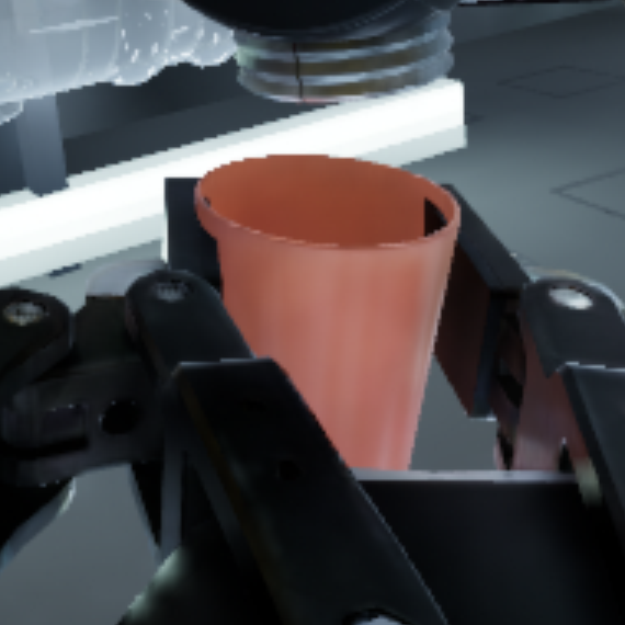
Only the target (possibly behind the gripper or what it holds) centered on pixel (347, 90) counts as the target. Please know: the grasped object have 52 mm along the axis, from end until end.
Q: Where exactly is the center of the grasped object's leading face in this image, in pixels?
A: (324, 191)

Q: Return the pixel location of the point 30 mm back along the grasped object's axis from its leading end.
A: (315, 364)

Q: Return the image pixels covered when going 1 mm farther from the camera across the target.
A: 1.7

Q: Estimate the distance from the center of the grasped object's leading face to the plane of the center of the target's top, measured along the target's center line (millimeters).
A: 17 mm

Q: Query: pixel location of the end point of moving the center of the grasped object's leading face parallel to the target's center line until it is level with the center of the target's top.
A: (314, 87)

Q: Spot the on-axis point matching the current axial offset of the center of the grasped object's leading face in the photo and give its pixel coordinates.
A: (356, 197)

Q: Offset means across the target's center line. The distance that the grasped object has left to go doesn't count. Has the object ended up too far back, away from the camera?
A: Yes

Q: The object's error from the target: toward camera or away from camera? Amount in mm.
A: Away from camera, 3 mm.

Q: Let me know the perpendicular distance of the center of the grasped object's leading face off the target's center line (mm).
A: 6 mm
